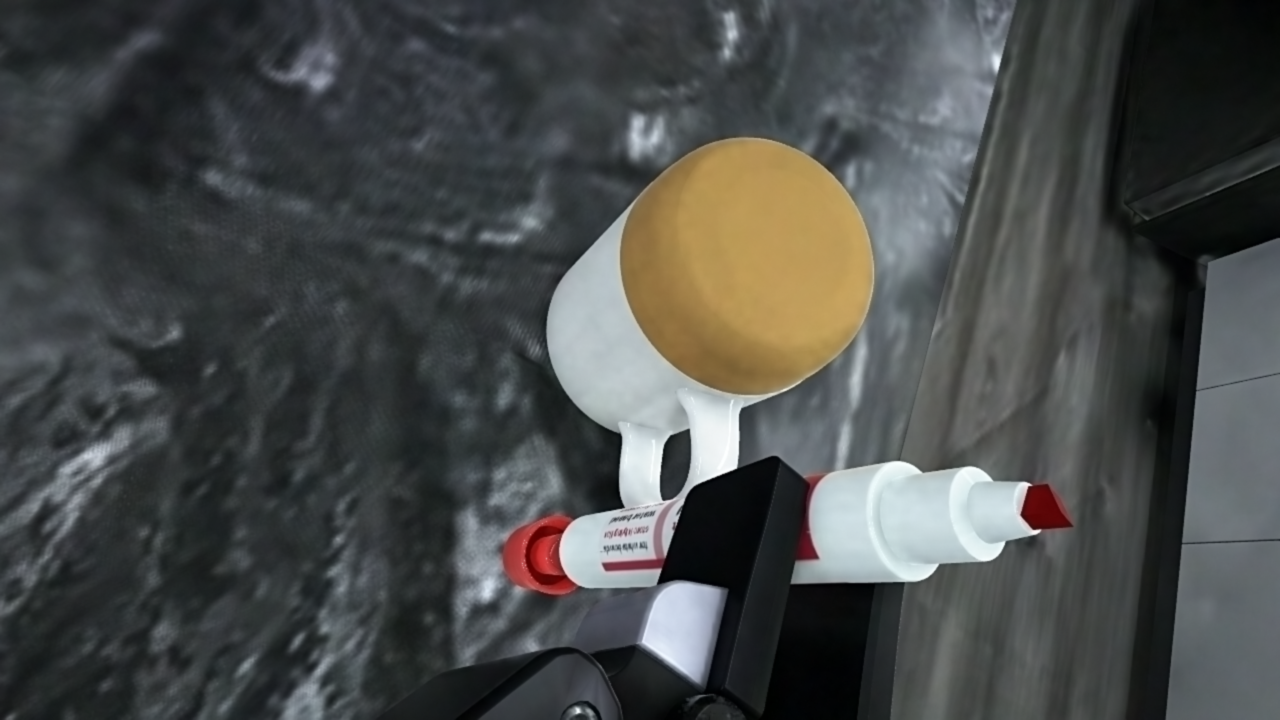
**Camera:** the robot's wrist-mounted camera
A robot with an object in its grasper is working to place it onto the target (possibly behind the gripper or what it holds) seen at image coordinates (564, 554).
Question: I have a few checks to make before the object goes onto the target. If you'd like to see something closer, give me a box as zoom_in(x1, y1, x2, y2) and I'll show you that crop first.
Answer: zoom_in(520, 460, 680, 620)
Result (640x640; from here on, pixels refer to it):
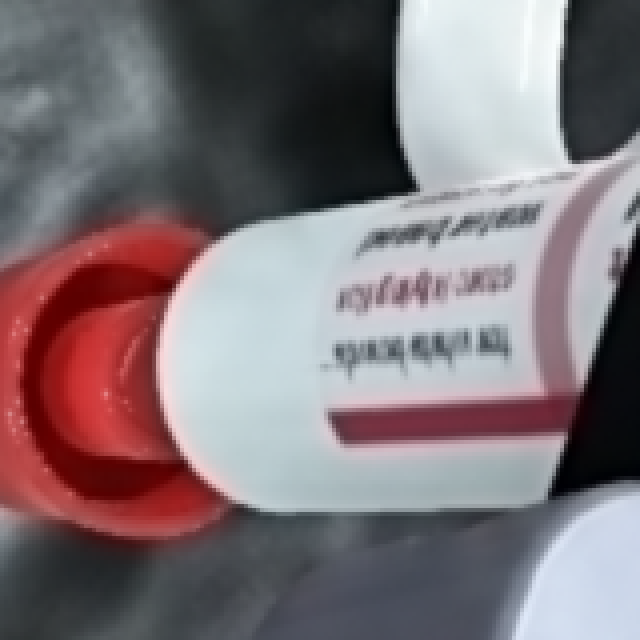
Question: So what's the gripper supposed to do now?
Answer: Swing the object's back end 10° to the near side, pivoting on its leading end. Shift the object 6 mm to the near side. Then slide it straight on.
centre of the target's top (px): [176, 376]
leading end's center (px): [278, 365]
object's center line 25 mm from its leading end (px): [509, 342]
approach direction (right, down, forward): [-0.39, 0.25, 0.89]
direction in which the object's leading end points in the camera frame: [-0.54, 0.25, 0.80]
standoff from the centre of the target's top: 2 mm
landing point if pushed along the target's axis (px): [267, 365]
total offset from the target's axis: 6 mm
